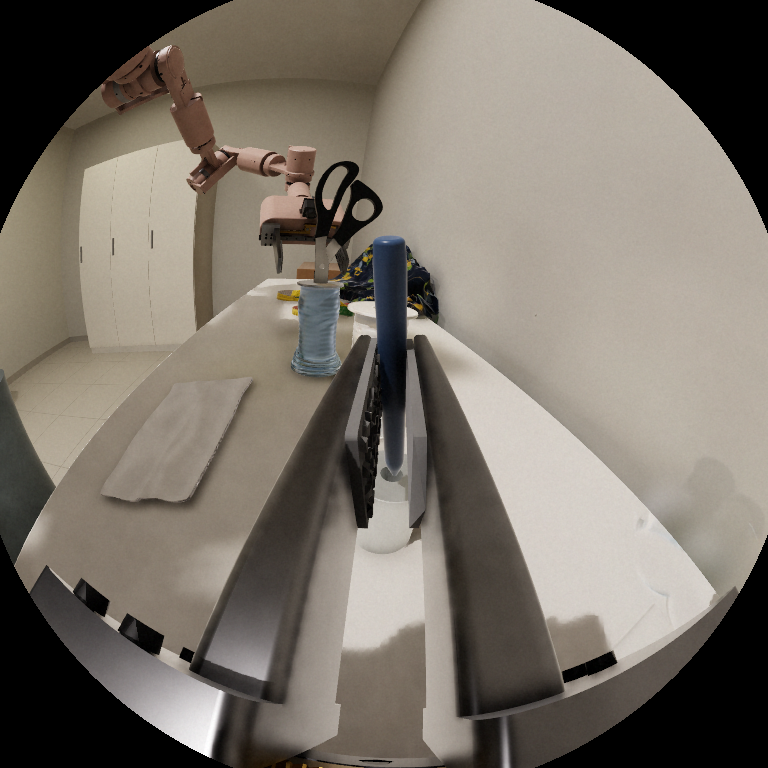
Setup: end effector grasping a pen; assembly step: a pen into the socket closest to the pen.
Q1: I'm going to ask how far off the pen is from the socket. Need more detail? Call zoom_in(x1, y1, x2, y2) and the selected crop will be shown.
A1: zoom_in(330, 400, 460, 530)
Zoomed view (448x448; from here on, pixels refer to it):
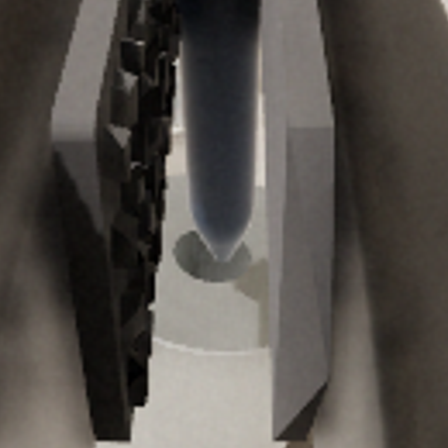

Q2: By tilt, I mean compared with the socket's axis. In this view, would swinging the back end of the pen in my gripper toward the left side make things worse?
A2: Yes

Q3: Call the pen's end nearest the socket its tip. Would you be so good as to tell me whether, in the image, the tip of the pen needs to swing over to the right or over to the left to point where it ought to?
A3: It needs to swing 6° over to the left.

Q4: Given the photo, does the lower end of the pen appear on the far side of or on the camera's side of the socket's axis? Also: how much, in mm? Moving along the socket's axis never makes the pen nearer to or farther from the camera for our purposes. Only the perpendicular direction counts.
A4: 8.3 mm to the camera's side

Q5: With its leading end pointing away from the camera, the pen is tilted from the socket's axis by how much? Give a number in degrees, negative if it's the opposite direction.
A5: 16

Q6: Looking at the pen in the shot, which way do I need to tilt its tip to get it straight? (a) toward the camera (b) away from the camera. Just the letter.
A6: a

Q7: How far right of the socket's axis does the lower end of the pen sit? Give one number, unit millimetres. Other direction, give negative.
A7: 1.5

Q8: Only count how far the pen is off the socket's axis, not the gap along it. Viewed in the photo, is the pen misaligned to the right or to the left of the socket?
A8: Right

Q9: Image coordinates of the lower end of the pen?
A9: [222, 260]

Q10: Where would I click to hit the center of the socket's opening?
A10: [212, 254]

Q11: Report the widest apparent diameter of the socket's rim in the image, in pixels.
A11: 79

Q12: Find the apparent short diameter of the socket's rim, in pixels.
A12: 54

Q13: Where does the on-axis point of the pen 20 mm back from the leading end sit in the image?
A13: [221, 173]

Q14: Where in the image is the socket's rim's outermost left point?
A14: [173, 246]

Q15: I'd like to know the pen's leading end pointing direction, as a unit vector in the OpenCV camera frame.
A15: [0.04, 0.75, 0.66]

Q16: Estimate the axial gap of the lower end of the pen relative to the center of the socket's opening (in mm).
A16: 7.3

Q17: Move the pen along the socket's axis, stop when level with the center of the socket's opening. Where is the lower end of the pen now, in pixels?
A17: [214, 297]
